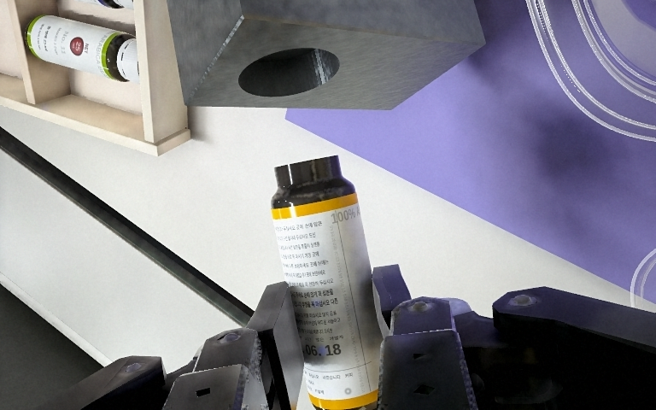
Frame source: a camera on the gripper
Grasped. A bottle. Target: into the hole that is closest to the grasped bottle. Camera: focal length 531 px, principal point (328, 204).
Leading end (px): (305, 161)
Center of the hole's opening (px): (289, 74)
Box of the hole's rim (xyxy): [238, 48, 339, 96]
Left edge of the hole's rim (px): (239, 84)
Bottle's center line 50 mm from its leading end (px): (340, 335)
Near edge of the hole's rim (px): (284, 50)
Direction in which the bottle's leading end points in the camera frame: [-0.19, -0.98, -0.07]
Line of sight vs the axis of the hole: 65.0°
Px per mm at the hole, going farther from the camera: 1.7
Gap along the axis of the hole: 20.0 mm
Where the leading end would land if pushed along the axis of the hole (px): (291, 94)
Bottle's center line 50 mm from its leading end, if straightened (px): (344, 343)
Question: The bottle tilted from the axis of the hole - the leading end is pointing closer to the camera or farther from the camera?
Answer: Closer
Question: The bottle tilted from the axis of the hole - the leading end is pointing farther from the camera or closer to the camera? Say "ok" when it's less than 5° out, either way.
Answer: Closer
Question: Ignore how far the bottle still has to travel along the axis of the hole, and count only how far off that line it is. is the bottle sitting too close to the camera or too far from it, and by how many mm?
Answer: too far from the camera, 13.1 mm
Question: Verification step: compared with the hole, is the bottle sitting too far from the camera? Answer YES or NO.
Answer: YES
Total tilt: 14.9°
